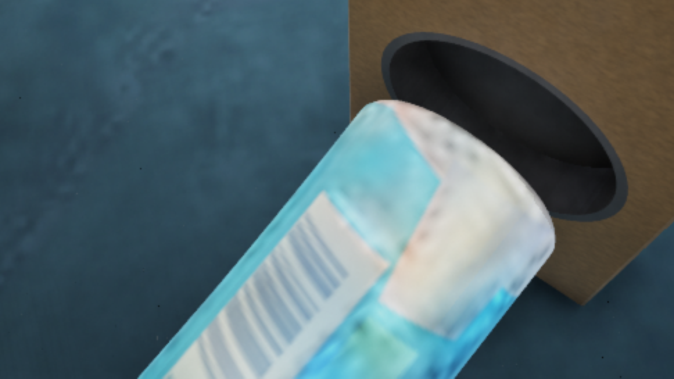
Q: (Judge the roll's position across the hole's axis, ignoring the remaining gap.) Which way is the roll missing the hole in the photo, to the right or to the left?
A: It's missing it to the left.

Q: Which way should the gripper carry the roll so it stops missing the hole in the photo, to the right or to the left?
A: It should carry it to the right.

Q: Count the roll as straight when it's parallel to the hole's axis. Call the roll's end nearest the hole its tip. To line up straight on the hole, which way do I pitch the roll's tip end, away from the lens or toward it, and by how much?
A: Away from the lens, 4°

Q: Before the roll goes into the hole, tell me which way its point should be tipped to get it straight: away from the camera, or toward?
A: Away

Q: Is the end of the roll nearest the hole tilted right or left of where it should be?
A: right
